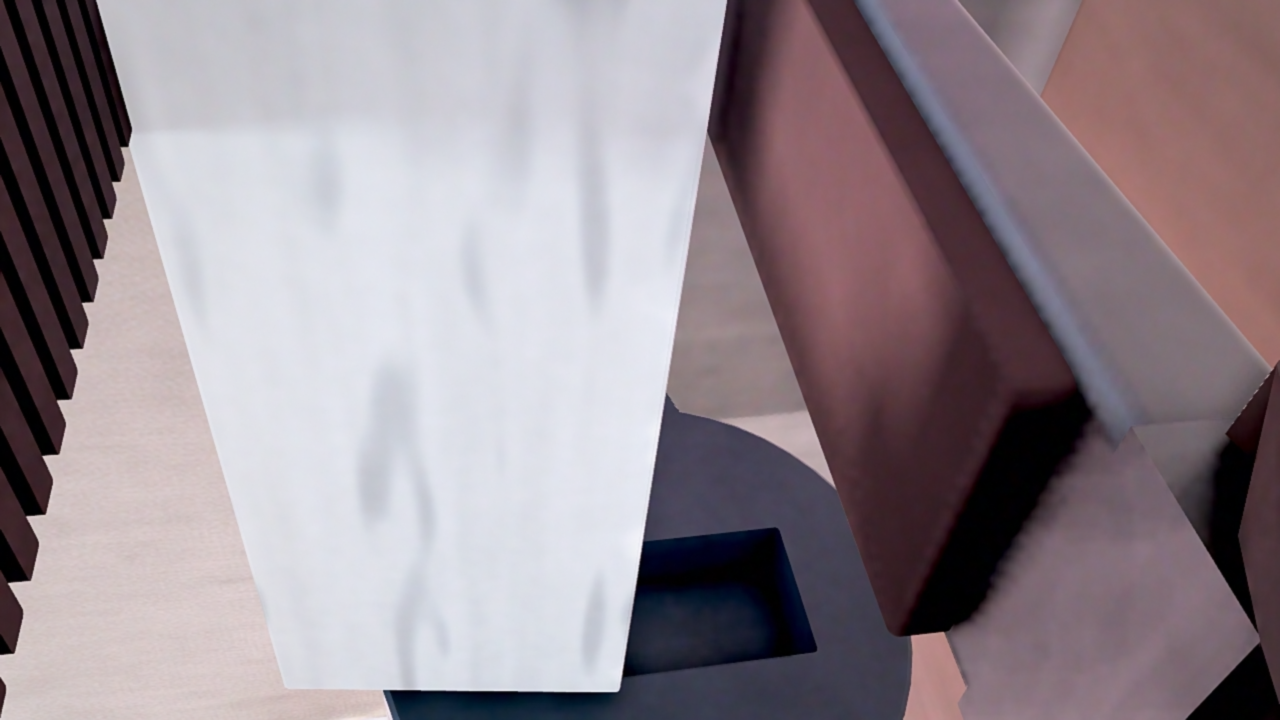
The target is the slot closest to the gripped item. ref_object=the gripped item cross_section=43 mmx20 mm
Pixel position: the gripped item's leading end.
[460, 623]
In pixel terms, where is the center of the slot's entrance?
[647, 604]
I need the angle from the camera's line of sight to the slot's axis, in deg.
32.0
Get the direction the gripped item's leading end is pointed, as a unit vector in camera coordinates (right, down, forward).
[-0.09, 0.69, 0.72]
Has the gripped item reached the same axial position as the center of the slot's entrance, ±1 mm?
yes
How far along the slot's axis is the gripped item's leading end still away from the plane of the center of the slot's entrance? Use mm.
0.7 mm
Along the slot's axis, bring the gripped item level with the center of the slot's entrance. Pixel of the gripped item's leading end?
[460, 626]
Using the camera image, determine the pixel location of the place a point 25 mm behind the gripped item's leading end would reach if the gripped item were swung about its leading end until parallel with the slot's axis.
[452, 514]
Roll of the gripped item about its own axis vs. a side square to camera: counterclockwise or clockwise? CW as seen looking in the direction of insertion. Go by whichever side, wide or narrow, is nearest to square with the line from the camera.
clockwise
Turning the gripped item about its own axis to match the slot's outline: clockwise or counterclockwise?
counterclockwise
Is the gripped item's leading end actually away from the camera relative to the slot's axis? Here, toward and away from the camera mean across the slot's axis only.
no
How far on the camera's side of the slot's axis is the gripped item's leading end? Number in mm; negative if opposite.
4.4
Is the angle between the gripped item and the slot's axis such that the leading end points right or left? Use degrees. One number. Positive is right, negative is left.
-0.5
